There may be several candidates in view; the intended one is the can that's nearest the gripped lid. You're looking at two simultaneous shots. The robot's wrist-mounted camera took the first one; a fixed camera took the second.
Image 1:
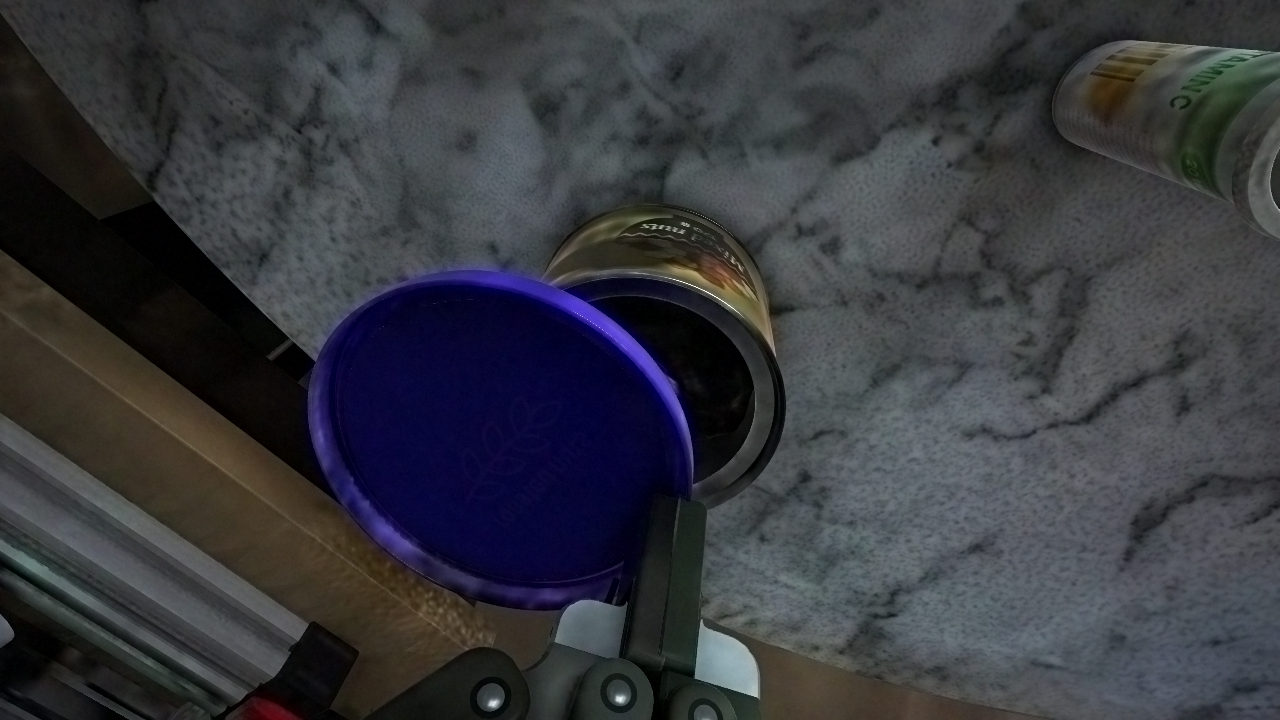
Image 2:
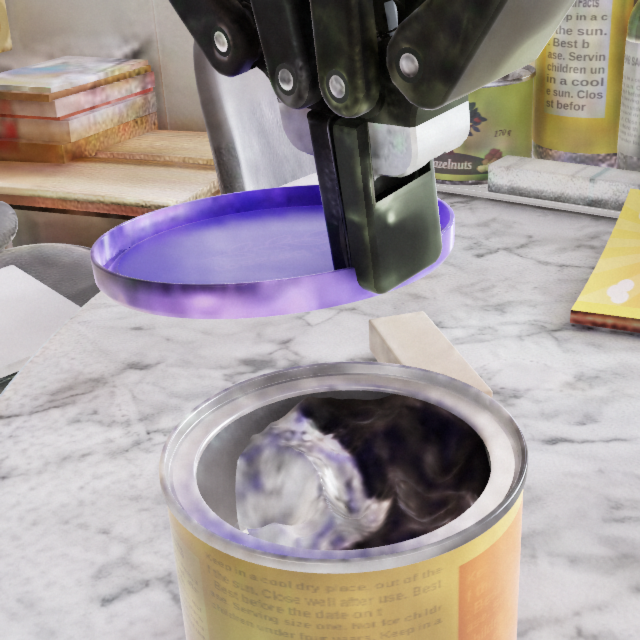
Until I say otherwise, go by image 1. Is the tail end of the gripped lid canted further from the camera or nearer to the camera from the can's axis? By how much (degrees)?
Nearer, 1°
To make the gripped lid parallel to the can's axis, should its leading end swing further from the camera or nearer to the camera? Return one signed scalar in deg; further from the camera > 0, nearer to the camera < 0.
-1
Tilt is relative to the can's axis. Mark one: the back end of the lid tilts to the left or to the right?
left
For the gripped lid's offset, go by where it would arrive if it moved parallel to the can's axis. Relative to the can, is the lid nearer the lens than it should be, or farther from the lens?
Nearer
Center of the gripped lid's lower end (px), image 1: (507, 447)
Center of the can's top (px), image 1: (633, 412)
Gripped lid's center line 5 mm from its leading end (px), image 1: (499, 460)
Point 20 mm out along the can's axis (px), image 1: (624, 456)
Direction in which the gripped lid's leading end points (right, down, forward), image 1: [0.18, -0.45, 0.87]
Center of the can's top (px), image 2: (341, 443)
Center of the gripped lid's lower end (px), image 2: (276, 259)
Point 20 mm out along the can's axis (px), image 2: (337, 368)
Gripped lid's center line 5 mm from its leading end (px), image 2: (273, 239)
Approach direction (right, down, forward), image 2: [0.05, 0.91, 0.41]
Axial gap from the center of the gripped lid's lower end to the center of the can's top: 37.6 mm
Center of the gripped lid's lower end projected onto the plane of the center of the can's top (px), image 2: (286, 395)
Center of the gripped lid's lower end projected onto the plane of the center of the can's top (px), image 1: (546, 364)
